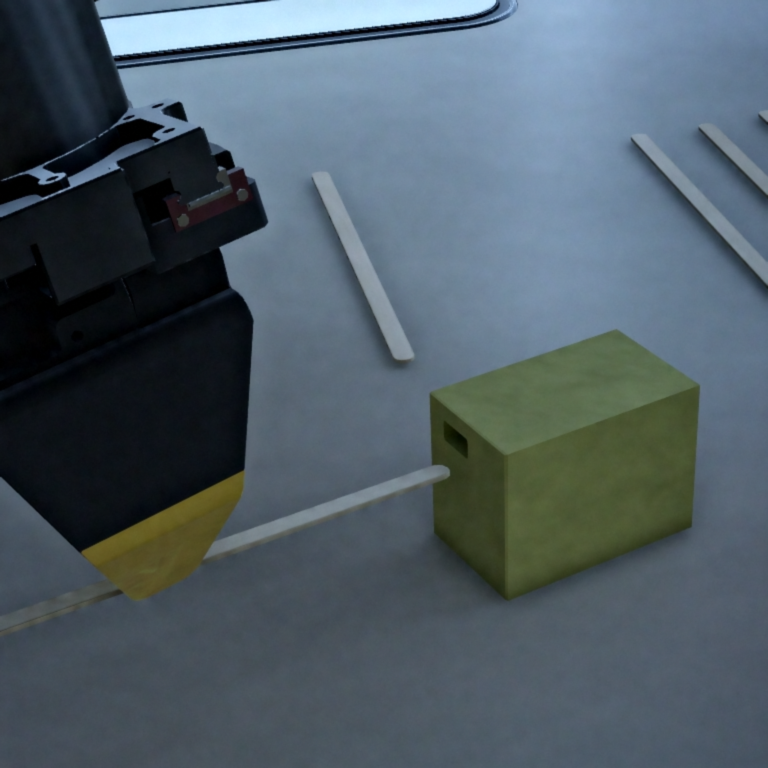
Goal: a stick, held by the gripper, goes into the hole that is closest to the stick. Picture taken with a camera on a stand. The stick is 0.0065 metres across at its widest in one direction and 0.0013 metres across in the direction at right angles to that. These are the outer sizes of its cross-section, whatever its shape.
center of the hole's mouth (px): x=455, y=439
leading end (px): x=447, y=469
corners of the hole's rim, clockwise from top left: x=443, y=419, x=467, y=439, x=467, y=459, x=443, y=439
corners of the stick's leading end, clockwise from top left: x=440, y=462, x=453, y=470, x=453, y=475, x=441, y=467
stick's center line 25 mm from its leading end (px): x=352, y=502
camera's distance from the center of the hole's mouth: 41.0 cm
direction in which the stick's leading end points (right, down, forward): [0.87, -0.28, 0.41]
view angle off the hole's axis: 64 deg
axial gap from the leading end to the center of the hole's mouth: 7.1 mm
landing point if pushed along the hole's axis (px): x=473, y=459
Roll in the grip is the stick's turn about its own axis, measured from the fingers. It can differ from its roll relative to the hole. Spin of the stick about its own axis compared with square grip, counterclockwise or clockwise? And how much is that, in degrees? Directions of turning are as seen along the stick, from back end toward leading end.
2 deg clockwise
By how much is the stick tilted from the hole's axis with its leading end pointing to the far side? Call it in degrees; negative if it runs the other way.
0
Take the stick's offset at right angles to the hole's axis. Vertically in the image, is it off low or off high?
Low
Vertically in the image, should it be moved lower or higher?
Higher
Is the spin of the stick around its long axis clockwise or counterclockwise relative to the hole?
counterclockwise
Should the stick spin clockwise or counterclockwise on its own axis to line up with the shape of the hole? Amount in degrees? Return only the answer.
9 deg clockwise
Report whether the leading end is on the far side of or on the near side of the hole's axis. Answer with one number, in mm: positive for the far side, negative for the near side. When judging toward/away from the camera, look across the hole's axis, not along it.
-5.3
